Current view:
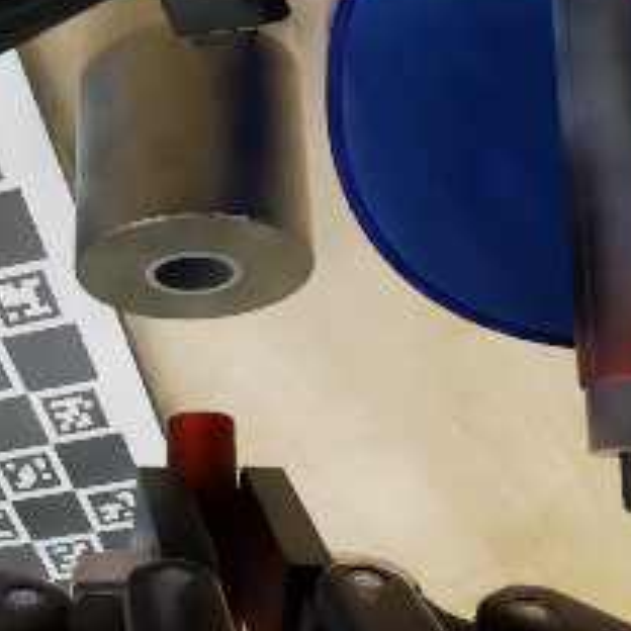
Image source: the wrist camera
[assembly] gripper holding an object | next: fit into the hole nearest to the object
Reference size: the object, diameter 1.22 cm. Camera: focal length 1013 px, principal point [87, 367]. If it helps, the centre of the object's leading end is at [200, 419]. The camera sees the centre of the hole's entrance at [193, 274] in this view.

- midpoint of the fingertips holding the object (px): [204, 527]
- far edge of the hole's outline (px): [193, 290]
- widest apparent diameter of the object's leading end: 70 px
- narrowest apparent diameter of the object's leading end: 20 px
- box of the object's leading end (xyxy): [165, 409, 235, 429]
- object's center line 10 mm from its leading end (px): [201, 475]
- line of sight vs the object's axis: 74°
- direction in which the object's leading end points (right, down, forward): [0.01, -0.94, 0.33]
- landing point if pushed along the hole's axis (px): [196, 285]
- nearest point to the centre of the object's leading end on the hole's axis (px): [196, 411]
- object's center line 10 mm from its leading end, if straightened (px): [201, 475]
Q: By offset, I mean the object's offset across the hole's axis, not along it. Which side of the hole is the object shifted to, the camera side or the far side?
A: The far side, 4.8 mm.
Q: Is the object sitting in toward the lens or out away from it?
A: out
